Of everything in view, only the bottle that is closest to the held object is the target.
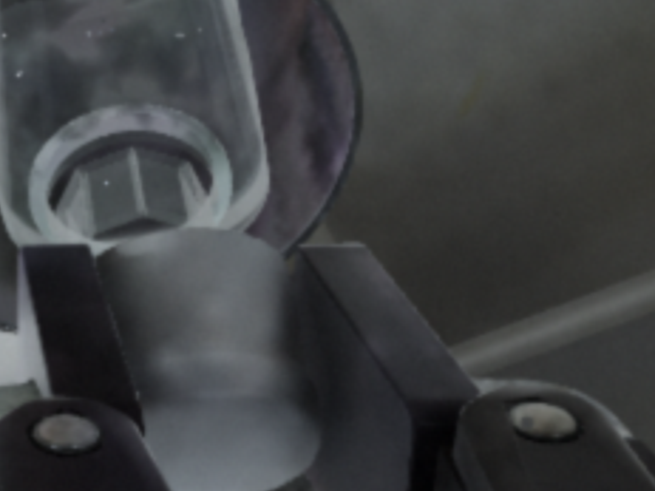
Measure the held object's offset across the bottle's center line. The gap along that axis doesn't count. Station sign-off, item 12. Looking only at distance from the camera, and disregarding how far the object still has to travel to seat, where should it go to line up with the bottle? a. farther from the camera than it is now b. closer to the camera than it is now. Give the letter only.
a
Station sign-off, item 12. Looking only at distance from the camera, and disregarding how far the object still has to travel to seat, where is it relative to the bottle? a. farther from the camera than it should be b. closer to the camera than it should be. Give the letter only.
b
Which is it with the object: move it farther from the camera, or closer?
Move it farther from the camera, 10.1 mm.
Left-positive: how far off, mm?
-3.3 mm
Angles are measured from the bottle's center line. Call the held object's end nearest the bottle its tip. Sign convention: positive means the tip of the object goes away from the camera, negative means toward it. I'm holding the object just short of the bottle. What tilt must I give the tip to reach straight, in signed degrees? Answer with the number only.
14
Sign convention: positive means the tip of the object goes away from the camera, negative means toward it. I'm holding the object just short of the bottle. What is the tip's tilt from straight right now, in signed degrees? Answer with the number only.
-14
